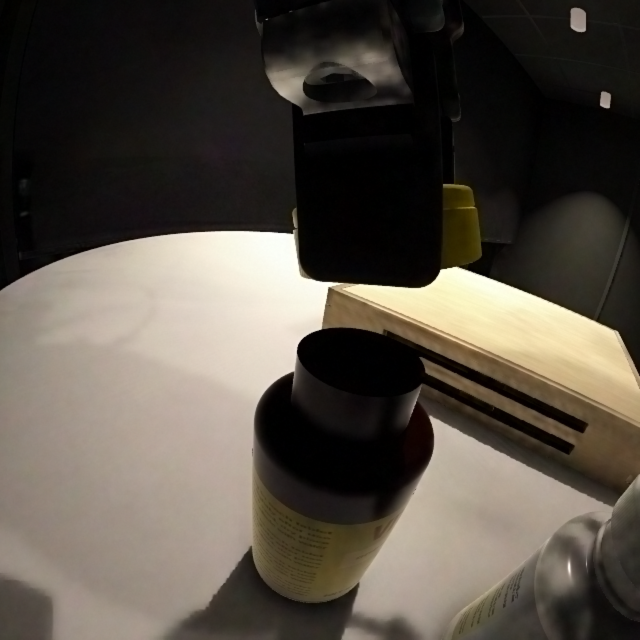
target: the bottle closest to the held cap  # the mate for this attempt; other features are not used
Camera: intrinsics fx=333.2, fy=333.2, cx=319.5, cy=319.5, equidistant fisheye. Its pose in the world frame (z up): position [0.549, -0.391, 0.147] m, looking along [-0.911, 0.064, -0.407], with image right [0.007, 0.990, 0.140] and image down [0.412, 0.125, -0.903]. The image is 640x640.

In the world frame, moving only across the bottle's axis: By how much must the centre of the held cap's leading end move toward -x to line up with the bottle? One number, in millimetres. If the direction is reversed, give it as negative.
-0.6

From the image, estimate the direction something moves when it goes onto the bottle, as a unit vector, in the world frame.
[0.00, 0.00, -1.00]

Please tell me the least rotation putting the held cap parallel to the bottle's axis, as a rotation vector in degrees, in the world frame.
[-17, 9, 0]

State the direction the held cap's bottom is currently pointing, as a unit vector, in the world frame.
[0.15, 0.29, -0.95]

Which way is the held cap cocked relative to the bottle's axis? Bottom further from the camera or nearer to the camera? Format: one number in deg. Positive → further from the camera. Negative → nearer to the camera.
-5

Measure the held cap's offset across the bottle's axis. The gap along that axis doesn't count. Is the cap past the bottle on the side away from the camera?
Yes

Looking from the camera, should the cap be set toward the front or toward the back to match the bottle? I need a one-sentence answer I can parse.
It should be set toward the front.

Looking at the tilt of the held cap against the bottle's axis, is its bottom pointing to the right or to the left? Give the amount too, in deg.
right, 18°

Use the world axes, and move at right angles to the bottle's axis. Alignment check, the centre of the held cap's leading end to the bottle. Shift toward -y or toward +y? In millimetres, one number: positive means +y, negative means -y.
-1.8
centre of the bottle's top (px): (362, 356)
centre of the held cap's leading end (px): (390, 261)
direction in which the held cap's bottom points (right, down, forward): [0.15, 0.95, 0.27]

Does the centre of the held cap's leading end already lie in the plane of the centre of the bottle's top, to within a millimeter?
no
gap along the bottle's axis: 24.1 mm
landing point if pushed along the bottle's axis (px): (369, 356)
